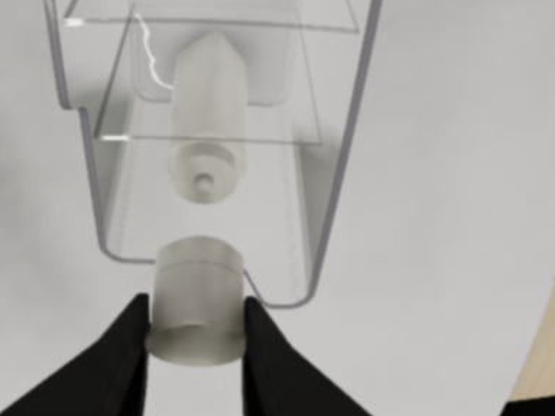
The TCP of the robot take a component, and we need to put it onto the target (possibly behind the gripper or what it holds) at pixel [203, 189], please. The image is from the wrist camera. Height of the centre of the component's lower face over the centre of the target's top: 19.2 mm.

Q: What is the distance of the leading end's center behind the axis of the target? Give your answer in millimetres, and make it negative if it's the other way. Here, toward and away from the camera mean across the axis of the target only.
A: 9
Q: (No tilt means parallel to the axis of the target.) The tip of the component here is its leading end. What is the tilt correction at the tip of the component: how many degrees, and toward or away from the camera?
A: 9.6° away from the camera
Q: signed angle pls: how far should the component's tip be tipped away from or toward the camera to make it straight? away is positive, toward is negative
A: +9.6°
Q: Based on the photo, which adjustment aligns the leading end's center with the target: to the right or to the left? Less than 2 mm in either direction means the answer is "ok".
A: ok
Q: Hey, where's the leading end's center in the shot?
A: (199, 260)
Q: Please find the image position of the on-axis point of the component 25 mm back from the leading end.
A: (196, 343)
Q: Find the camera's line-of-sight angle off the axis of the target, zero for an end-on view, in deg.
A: 42.8°
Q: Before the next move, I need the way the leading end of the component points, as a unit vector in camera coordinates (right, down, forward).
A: [0.02, -0.89, 0.45]
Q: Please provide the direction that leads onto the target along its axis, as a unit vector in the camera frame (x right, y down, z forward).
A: [0.02, -0.80, 0.59]
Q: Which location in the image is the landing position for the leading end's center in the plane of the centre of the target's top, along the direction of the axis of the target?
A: (202, 210)
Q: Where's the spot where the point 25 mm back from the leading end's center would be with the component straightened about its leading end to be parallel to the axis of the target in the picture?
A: (196, 335)
